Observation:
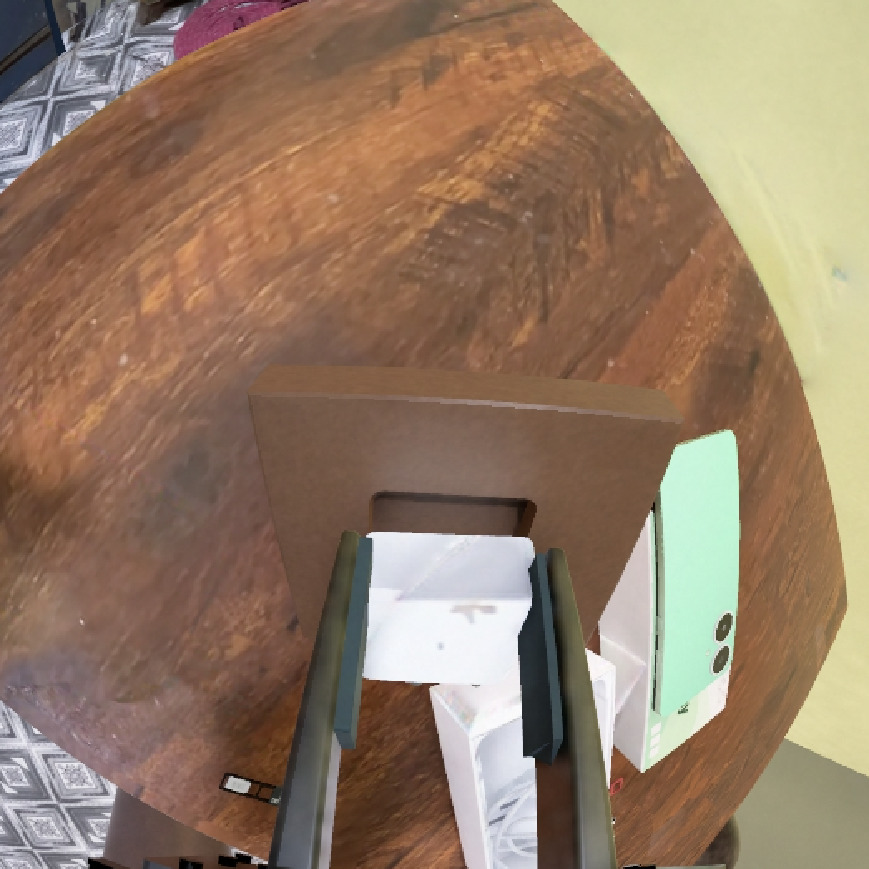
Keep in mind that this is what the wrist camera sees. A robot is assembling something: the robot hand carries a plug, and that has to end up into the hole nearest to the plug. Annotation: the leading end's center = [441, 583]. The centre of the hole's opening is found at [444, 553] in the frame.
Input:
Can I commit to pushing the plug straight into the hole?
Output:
Yes. It's lined up and straight, so push it straight in.
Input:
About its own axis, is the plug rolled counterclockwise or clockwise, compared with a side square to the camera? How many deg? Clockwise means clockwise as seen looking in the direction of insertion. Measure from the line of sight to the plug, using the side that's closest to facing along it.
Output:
1° clockwise
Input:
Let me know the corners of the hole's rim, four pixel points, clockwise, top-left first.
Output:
[360, 489], [538, 499], [511, 603], [368, 595]
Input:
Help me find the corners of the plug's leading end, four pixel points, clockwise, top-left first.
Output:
[356, 526], [531, 532], [508, 625], [368, 620]
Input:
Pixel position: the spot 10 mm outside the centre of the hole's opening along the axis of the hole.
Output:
[443, 578]
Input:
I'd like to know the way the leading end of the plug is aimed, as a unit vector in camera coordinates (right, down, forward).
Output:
[0.06, -0.61, 0.79]
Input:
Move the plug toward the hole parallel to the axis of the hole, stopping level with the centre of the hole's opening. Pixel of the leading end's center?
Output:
[442, 554]
